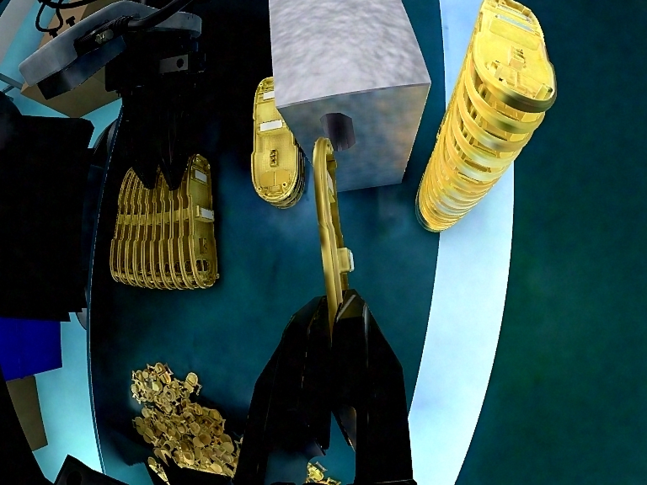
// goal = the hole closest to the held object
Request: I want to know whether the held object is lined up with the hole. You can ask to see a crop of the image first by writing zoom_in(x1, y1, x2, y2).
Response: zoom_in(190, 70, 430, 310)
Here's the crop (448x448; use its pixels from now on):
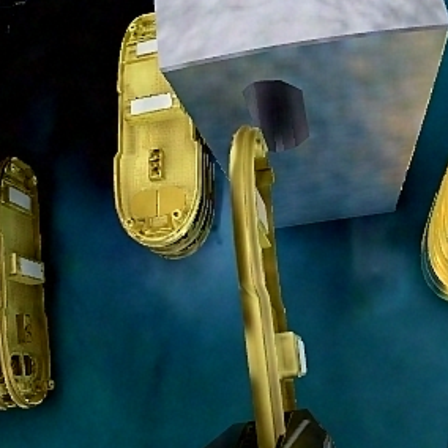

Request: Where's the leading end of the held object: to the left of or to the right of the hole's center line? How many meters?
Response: Left, 0.0067 m

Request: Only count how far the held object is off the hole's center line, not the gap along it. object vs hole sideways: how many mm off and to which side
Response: 6.7 mm, left

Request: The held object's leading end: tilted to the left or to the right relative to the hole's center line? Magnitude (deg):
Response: 0 degrees
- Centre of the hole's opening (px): [280, 119]
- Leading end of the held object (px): [250, 135]
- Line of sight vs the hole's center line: 65 degrees
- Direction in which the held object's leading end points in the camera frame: [-0.11, -0.99, 0.09]
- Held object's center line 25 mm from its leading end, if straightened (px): [265, 250]
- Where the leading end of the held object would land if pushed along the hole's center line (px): [247, 119]
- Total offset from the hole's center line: 0.0071 m
